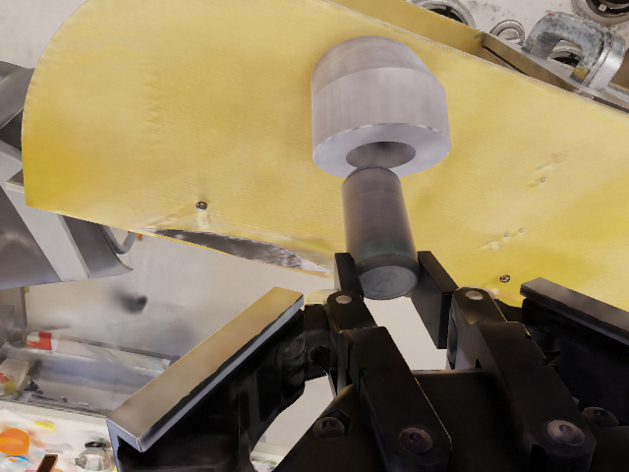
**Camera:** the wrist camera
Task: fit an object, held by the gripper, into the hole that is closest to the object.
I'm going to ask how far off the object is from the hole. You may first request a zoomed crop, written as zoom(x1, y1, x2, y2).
zoom(260, 110, 490, 340)
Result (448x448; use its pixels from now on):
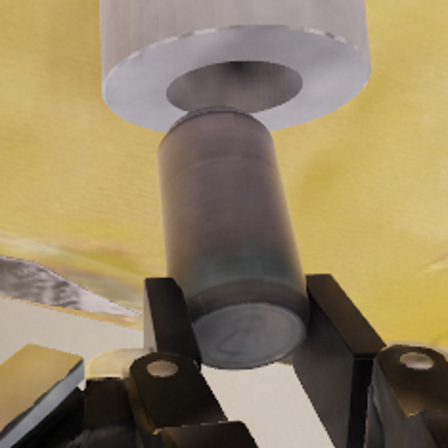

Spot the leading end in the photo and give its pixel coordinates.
(213, 144)

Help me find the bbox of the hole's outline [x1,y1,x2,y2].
[166, 60, 303, 116]

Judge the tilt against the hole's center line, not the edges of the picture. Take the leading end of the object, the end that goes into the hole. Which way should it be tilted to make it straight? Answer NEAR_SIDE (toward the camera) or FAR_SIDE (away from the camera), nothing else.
NEAR_SIDE

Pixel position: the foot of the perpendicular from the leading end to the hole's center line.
(236, 142)

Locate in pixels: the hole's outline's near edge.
(233, 61)

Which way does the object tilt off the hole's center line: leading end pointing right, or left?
left

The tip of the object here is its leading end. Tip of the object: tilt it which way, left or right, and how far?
5° to the right

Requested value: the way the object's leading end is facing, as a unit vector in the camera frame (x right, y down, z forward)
[-0.03, -0.76, 0.65]

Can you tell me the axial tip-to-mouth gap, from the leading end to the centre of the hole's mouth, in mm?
13.0 mm

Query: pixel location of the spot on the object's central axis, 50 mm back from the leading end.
(241, 320)
